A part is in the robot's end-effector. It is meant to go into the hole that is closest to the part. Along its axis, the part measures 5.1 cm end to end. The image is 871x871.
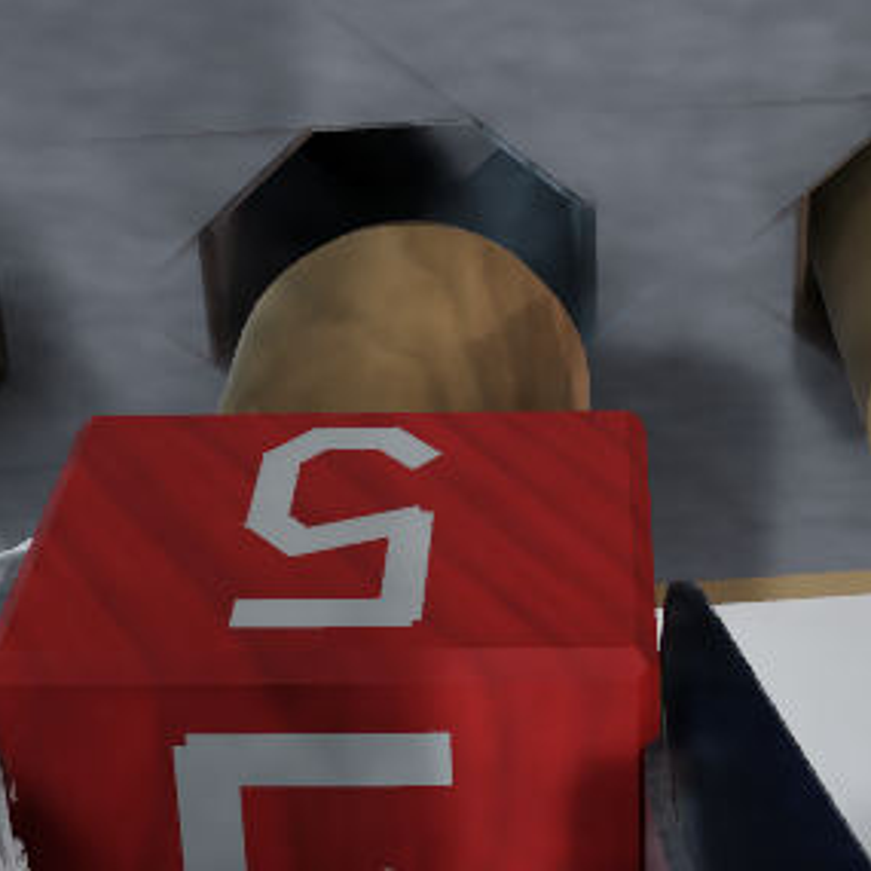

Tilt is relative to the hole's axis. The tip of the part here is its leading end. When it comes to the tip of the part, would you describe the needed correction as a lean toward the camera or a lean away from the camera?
Toward
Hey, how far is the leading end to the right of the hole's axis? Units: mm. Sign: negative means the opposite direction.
0.9
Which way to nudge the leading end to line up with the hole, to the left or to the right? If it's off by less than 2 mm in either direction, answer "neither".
neither
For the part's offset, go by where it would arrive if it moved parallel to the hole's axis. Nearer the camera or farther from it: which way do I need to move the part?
Farther from it.
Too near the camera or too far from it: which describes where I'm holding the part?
Too near the camera.
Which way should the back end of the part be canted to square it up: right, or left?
It should be canted right.
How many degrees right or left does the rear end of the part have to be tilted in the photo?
5° right.
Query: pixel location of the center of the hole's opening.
[401, 289]
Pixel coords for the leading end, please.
[415, 357]
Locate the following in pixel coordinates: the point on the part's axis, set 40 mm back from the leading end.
[356, 768]
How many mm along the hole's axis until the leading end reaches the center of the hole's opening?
10.6 mm
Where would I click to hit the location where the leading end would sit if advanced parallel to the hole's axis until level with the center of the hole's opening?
[413, 265]
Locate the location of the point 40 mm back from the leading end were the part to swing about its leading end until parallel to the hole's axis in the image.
[428, 853]
